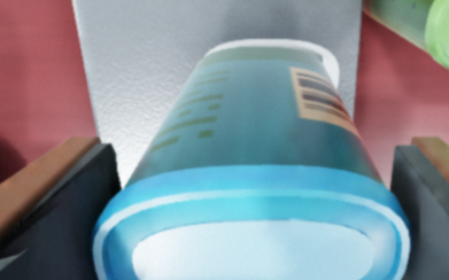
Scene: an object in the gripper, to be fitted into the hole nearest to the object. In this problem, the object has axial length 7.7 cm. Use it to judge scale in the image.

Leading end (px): [261, 81]
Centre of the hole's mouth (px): [270, 77]
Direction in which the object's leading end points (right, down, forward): [-0.07, -0.39, 0.92]
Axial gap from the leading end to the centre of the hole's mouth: 16.7 mm
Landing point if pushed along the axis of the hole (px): [262, 67]
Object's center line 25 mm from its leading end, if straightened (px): [259, 112]
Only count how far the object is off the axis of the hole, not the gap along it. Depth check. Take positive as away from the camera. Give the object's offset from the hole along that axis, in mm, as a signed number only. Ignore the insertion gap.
-3.5
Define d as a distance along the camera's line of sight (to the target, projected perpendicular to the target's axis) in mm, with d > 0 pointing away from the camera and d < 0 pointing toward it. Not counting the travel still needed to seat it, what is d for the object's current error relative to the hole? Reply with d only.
-3.5
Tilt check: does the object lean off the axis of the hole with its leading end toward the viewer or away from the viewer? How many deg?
0.2° away
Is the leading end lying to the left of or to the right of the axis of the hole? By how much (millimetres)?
2.8 mm left
